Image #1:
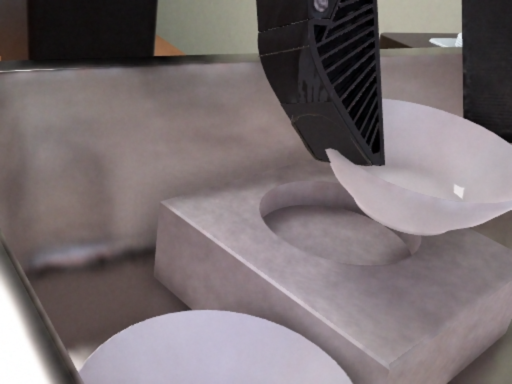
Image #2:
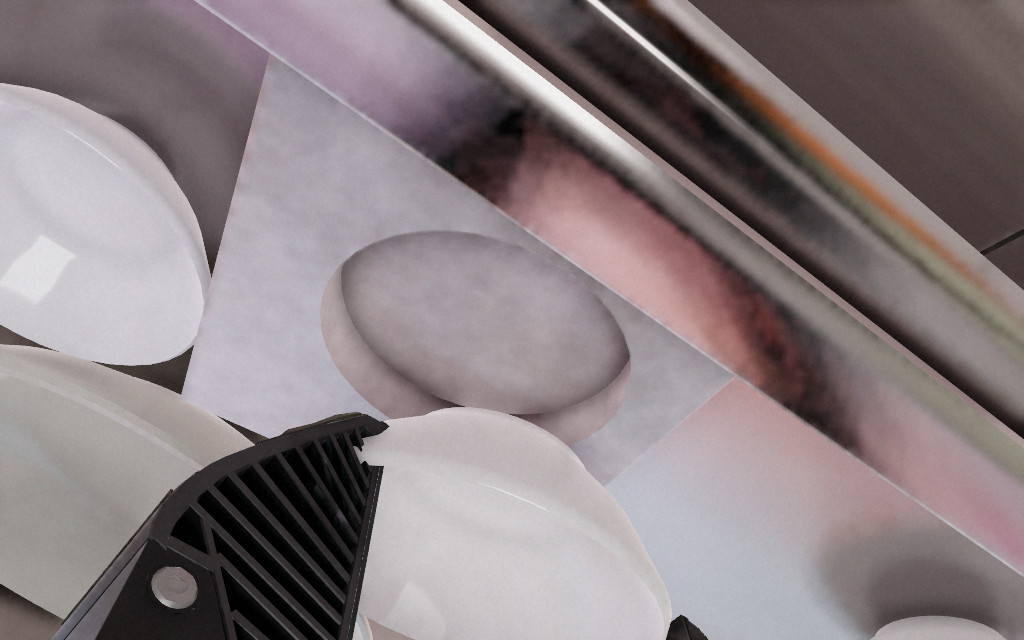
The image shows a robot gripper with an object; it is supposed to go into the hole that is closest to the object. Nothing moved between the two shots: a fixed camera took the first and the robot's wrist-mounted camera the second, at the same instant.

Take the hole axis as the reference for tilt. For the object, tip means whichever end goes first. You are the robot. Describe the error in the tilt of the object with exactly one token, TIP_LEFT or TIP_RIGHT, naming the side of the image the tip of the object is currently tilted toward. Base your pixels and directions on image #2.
TIP_RIGHT

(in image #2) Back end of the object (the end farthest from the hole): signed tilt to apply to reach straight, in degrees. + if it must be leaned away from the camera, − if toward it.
-4°

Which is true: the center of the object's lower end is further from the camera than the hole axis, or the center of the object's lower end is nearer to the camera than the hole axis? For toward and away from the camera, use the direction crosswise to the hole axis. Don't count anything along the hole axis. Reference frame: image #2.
further

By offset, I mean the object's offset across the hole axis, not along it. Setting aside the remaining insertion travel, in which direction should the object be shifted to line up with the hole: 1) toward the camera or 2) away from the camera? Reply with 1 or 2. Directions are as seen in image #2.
1

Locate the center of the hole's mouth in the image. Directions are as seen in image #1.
[339, 218]

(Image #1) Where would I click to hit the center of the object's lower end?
[403, 204]

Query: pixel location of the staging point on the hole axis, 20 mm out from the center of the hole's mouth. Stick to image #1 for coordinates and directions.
[352, 167]

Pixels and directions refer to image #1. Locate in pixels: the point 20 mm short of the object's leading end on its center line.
[421, 154]

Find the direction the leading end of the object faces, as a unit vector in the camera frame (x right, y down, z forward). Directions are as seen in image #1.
[-0.17, 0.84, 0.52]

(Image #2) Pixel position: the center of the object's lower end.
[497, 466]

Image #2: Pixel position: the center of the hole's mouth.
[471, 357]

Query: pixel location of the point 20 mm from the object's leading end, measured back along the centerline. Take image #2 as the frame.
[465, 562]

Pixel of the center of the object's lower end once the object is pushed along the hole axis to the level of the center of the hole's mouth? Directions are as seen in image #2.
[506, 429]

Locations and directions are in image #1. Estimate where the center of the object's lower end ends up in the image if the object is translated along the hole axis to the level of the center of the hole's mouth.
[397, 226]

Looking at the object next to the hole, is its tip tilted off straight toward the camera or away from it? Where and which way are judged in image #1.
Its tip is tilted off away from the camera.

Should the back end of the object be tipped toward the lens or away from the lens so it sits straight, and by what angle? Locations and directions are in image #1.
Away from the lens, 4°
